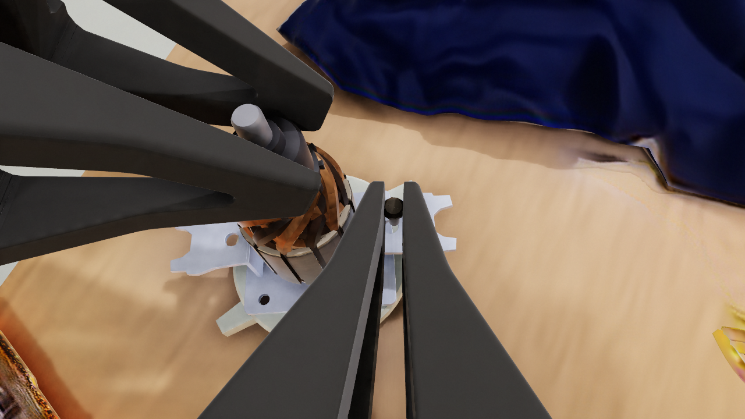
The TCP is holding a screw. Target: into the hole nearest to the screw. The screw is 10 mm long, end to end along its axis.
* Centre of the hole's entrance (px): (390, 226)
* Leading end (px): (394, 221)
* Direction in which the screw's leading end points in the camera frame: [0.06, 0.38, 0.92]
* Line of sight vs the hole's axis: 24.4 degrees
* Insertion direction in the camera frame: [0.11, 0.43, 0.89]
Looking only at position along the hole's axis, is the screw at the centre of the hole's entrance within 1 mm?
No
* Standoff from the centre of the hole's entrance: 12.8 mm
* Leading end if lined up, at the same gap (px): (386, 206)
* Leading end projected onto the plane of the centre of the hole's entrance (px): (397, 240)
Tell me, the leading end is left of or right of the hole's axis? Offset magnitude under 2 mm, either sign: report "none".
none
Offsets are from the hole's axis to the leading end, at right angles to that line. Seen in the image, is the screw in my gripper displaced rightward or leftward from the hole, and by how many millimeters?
Rightward, 1.2 mm
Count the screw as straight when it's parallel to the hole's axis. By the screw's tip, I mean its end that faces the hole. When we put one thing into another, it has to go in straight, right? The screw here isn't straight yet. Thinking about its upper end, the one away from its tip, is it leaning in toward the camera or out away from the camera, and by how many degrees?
In toward the camera, 3.9 degrees.
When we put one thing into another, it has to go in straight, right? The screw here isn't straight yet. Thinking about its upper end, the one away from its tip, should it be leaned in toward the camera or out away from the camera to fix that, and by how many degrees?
Out away from the camera, 3.9 degrees.
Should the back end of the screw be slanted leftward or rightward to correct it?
It should be slanted leftward.
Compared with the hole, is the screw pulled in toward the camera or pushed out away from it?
Pulled in
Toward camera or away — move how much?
4.6 mm away from the camera.
